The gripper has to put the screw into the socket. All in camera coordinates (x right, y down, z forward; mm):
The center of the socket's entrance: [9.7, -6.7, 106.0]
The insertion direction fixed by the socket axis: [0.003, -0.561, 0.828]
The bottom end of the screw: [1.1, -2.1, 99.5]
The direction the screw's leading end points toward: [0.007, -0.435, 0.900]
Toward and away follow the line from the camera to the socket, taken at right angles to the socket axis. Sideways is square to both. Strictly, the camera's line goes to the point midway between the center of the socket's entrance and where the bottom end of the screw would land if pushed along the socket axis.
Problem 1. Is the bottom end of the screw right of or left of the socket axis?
left
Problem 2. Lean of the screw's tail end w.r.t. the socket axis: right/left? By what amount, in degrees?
0.6° right
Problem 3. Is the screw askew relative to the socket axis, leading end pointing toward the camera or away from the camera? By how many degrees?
8.3° away
